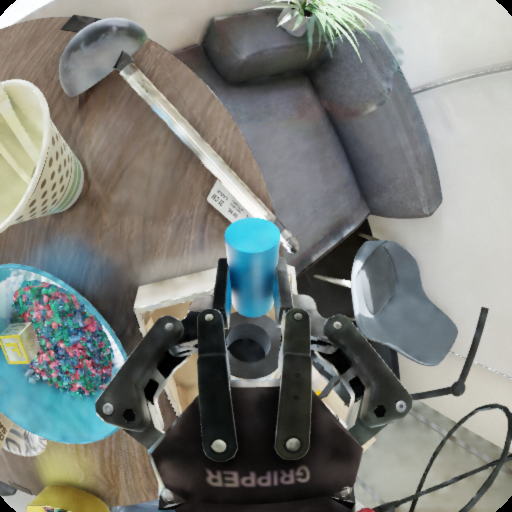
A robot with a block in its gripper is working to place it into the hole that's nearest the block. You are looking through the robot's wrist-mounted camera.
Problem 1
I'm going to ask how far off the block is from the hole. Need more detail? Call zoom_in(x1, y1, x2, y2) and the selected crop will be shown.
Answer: zoom_in(150, 170, 350, 370)
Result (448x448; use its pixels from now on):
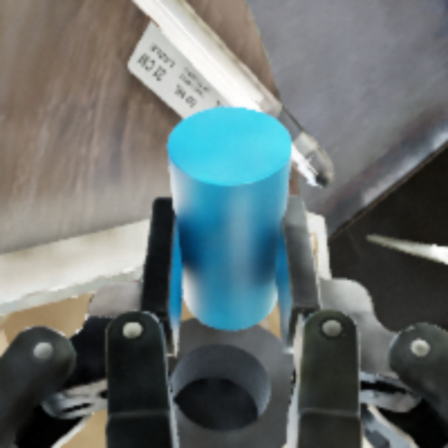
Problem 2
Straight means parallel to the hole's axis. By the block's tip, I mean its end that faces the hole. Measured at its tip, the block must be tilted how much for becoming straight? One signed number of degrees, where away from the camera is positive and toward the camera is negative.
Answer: -2°
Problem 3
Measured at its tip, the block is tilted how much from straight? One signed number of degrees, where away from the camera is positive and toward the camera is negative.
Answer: +2°
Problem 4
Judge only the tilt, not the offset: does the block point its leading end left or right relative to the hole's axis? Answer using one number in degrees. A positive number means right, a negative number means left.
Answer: 6
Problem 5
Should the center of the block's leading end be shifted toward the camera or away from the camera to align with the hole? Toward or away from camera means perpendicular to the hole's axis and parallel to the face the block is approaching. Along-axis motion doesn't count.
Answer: Toward
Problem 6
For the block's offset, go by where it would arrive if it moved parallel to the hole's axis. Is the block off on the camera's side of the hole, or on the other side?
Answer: the other side
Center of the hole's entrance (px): (221, 385)
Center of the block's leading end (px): (230, 291)
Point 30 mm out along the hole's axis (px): (231, 340)
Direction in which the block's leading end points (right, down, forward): [0.00, 0.72, 0.69]
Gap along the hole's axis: 29 mm
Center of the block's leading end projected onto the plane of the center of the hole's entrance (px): (221, 340)
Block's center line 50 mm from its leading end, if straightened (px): (253, 170)
